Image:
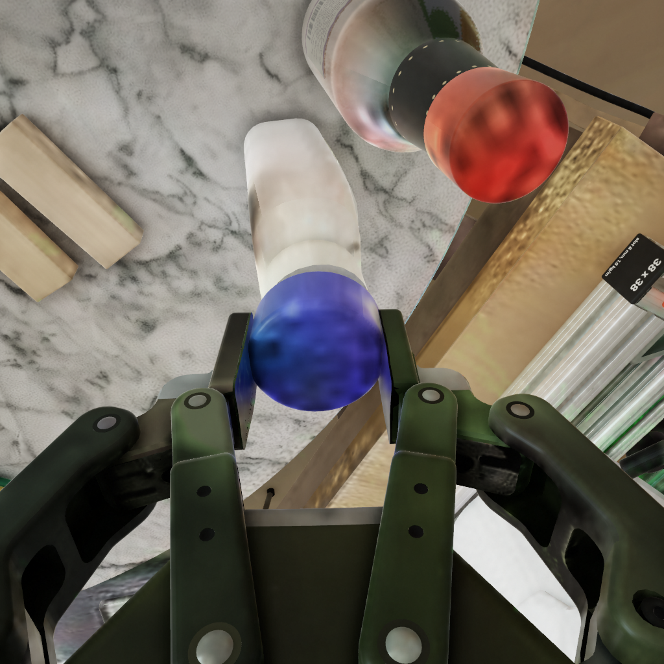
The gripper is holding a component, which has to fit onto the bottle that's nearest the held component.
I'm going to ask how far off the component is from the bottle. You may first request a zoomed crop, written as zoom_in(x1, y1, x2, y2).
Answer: zoom_in(170, 190, 370, 390)
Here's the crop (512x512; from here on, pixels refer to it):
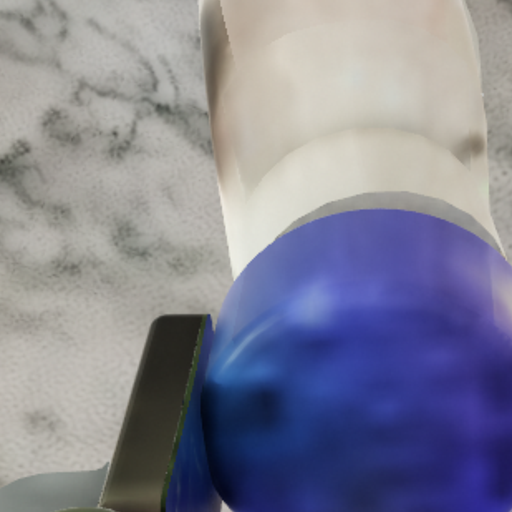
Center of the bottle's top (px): (377,317)
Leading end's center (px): (377,352)
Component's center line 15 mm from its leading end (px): (376,432)
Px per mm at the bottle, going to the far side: 6.5
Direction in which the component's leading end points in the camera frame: [-0.02, -0.59, 0.81]
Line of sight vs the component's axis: 35 deg
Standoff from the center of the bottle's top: 12.3 mm
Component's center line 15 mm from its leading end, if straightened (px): (394,429)
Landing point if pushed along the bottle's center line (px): (364,297)

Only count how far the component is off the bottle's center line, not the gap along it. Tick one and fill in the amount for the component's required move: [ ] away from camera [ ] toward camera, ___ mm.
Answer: Away from camera, 3.3 mm

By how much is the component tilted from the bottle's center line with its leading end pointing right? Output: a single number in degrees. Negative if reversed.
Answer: 8
